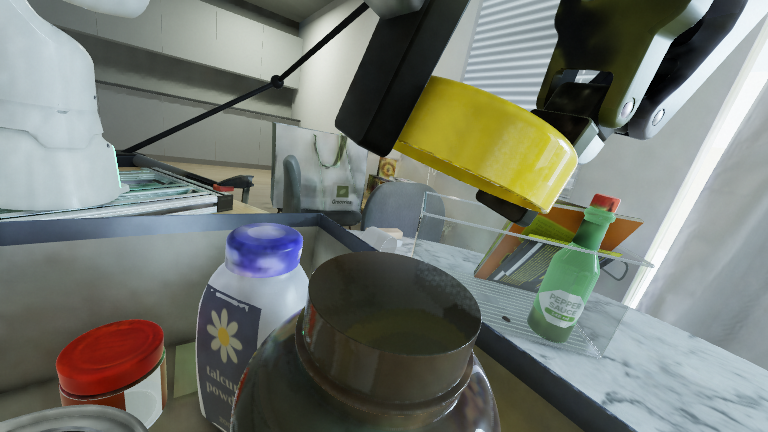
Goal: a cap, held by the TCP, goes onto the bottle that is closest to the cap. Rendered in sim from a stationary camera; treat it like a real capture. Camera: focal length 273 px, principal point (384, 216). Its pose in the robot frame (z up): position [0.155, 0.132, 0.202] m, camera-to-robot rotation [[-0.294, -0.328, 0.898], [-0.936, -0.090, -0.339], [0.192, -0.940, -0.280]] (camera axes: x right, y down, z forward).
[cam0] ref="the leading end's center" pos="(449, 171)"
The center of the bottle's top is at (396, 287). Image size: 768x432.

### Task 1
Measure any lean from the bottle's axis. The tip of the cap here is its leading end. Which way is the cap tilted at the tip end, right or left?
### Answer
Left
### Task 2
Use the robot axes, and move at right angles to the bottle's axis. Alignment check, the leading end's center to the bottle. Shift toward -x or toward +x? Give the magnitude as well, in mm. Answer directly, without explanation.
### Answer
7 mm -x
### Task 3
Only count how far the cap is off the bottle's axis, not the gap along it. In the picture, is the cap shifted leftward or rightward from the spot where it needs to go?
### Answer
It's shifted rightward.
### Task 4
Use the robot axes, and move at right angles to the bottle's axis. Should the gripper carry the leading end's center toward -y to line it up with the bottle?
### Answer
No
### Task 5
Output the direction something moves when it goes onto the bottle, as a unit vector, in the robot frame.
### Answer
[0.00, 0.00, -1.00]
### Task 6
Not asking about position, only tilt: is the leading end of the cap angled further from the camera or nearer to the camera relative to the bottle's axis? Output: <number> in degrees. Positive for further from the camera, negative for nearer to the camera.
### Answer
-7.1
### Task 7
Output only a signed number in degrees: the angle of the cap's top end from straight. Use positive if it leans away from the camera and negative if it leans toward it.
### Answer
7.1
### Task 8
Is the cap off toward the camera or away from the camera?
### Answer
away from the camera
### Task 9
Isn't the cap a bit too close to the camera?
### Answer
No
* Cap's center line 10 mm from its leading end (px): (464, 139)
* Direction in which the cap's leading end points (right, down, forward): [-0.41, 0.89, 0.19]
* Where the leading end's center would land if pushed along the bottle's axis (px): (421, 275)
